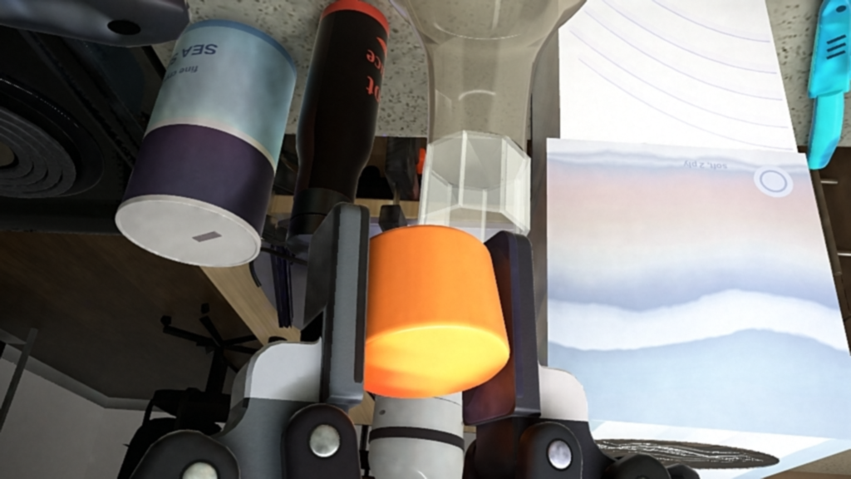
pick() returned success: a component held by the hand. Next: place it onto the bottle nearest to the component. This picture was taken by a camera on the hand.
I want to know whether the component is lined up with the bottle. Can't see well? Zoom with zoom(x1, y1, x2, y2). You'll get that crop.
zoom(220, 70, 610, 460)
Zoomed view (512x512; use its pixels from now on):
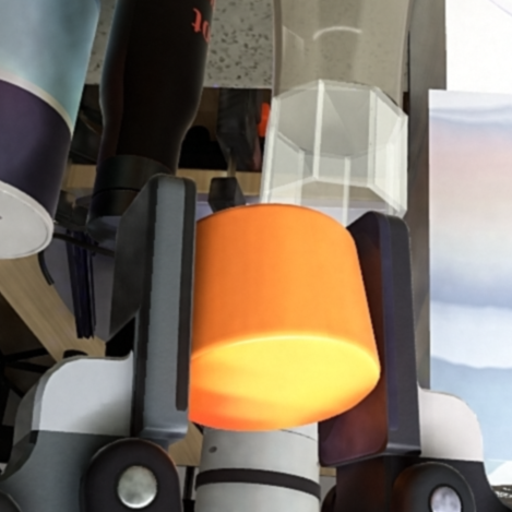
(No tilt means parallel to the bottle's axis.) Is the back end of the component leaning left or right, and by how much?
Right, 10°
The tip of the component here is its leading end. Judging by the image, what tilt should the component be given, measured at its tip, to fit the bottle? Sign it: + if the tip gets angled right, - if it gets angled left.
10°
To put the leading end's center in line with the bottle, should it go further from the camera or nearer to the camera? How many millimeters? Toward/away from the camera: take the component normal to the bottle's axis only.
4.9 mm further
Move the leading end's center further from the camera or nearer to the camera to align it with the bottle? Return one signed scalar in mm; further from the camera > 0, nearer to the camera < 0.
4.9
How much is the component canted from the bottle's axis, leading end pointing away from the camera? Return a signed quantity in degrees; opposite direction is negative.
8
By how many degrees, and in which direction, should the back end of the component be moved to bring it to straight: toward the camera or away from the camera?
8°, away from the camera
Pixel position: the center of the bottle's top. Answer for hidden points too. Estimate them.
(330, 214)
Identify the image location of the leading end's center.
(259, 258)
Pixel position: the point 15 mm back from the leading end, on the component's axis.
(267, 342)
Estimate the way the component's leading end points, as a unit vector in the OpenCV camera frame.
[-0.09, -0.81, 0.58]
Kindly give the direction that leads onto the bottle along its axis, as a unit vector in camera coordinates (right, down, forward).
[0.08, -0.88, 0.46]
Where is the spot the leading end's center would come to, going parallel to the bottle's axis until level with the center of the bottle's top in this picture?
(265, 195)
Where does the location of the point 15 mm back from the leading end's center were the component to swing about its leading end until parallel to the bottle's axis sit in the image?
(250, 348)
